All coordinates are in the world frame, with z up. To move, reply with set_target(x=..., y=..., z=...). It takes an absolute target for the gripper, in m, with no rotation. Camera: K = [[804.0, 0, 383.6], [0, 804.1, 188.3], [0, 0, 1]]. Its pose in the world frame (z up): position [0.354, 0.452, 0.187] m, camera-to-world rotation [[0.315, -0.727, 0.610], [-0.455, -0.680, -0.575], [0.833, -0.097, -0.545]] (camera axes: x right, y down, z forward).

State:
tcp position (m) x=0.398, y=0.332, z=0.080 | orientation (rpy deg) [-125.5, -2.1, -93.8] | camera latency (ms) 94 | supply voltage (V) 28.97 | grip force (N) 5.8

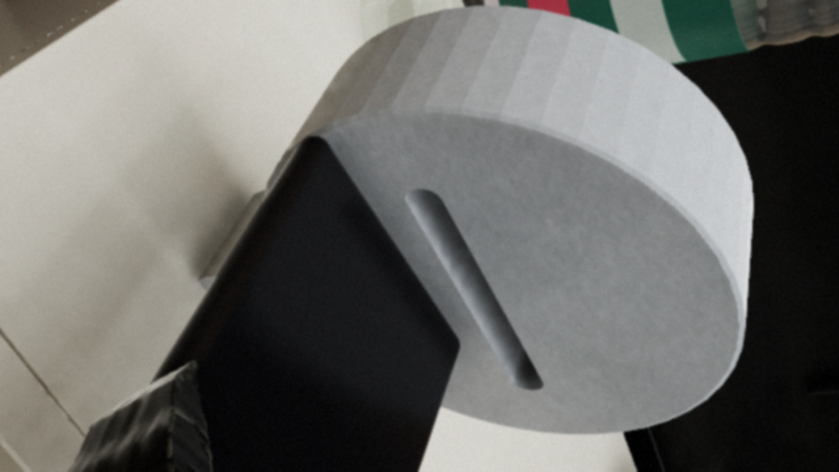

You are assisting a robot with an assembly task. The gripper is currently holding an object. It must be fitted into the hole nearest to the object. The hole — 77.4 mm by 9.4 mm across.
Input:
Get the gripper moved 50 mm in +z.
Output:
set_target(x=0.398, y=0.332, z=0.130)
